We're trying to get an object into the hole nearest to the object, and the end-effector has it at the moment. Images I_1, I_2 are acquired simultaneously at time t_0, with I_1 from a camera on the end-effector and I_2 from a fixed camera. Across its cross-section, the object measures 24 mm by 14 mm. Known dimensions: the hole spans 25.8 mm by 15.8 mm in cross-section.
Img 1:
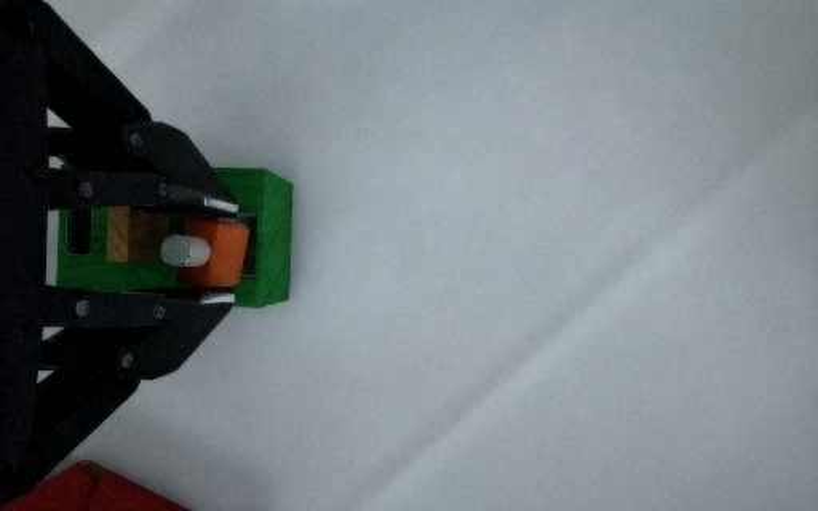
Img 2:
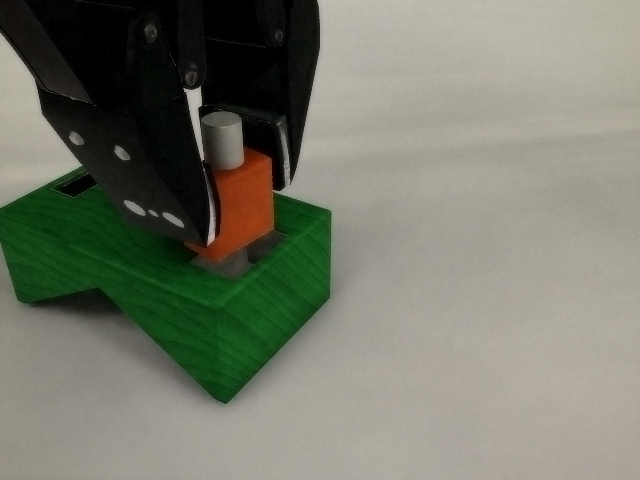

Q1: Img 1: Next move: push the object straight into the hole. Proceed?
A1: Not yet. Roll the object 10 degrees anticlockwise, as seen from its rear end. Move the object 3.5 mm toward the top of the picture. Then slide it straight in.
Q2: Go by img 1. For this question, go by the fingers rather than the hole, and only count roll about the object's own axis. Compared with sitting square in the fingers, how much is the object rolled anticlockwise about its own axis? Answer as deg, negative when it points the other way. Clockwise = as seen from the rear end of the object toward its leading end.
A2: -10
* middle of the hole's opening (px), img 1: [235, 244]
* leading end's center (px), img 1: [229, 253]
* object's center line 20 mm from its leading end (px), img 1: [202, 251]
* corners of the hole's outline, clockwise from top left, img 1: [216, 211], [256, 212], [254, 278], [214, 276]
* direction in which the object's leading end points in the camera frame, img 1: [0.06, 0.01, 1.00]
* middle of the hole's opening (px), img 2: [240, 246]
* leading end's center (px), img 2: [230, 239]
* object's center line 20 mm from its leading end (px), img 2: [225, 175]
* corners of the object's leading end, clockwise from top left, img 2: [183, 248], [244, 215], [276, 231], [215, 267]
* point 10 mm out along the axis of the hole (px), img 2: [238, 216]
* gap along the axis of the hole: 4.1 mm
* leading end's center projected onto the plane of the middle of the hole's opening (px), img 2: [231, 252]
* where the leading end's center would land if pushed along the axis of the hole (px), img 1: [234, 253]
